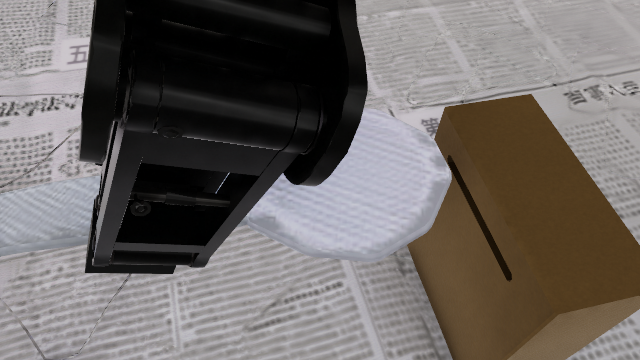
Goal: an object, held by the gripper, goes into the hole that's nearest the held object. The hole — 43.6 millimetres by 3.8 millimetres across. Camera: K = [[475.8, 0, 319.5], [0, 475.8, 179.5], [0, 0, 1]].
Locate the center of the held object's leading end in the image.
(443, 157)

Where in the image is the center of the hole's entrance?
(476, 212)

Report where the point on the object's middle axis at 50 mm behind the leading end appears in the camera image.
(255, 186)

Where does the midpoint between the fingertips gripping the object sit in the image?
(132, 198)

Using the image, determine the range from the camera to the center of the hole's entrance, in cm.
14.6 cm

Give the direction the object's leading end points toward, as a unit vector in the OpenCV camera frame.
[0.98, -0.15, 0.15]

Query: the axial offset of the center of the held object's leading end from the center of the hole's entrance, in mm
11.8 mm

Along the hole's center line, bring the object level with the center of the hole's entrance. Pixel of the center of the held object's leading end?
(484, 150)

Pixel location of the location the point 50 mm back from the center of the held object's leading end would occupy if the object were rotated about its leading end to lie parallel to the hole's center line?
(256, 188)

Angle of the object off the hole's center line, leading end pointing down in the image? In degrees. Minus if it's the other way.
1

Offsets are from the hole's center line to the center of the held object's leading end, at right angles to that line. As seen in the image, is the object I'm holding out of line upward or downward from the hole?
upward

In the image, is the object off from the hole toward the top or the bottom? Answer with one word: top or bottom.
top

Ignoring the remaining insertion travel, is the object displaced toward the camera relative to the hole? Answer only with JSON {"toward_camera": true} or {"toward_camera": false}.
{"toward_camera": true}

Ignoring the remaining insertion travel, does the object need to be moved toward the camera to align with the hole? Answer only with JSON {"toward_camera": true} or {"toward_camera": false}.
{"toward_camera": false}

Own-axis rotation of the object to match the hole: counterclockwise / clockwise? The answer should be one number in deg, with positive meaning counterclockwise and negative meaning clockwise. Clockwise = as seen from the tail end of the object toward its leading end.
-1
